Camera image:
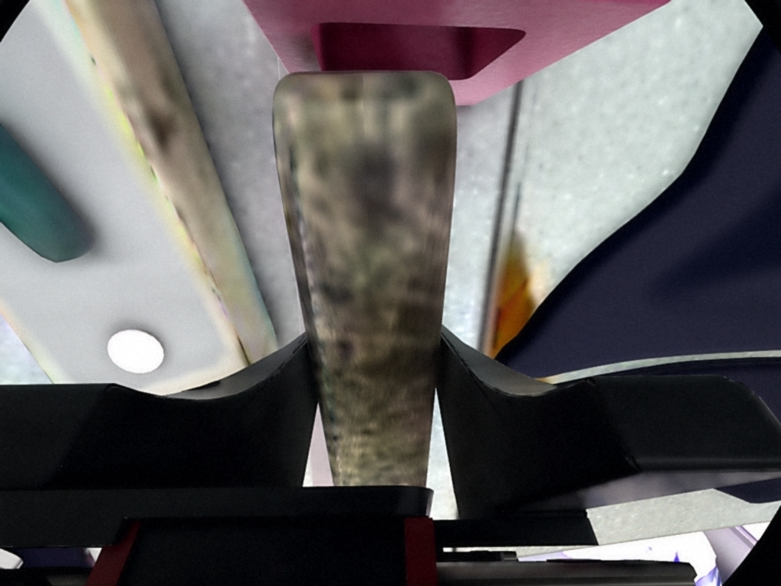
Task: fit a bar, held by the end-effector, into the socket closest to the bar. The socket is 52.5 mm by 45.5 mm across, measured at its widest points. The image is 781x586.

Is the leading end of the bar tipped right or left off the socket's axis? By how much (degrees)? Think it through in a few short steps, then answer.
Leading end at (366, 75)
50 mm back along its center line: (372, 238)
If it were straight, that would be at (372, 245)
The difference has a component of 1.0 px left
At about 2.77 px/mm, that's 1.0 / 2.77 = 0.4 mm
Its rear end leans asin(0.4 / 50) = 0° that way
So: 0°
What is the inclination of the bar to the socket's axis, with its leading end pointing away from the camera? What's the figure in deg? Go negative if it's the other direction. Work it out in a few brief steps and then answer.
If it were straight, the bar would be seen about 77° from end-on
It's seen about 85° from end-on
Its rear end leans 85 - 77 = 8° away from the camera, so its leading end points towards the camera
So: -8
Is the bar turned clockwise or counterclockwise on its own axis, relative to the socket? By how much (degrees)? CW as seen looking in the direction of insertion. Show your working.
Across its leading end, its midline runs from (295, 75) to (437, 74)
Matched to the socket, that would run from (293, 74) to (436, 75)
So it's rolled about 7° counterclockwise
So: counterclockwise, 7°
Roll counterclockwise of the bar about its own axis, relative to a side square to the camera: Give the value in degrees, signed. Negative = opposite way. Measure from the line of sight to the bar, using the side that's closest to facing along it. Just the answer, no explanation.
3
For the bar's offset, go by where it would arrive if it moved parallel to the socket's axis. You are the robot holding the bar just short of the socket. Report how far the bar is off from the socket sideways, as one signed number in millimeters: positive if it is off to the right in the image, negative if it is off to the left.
-12.2 mm
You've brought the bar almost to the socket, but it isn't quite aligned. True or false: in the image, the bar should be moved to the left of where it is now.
False
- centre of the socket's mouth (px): (408, 58)
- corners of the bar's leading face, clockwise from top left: (276, 68), (447, 67), (430, 79), (309, 80)
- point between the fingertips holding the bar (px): (376, 317)
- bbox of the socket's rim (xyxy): [306, 21, 535, 80]
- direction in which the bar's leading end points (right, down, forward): [-0.01, -0.86, -0.51]
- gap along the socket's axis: 4.5 mm
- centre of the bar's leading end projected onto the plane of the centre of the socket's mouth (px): (365, 56)
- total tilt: 9°
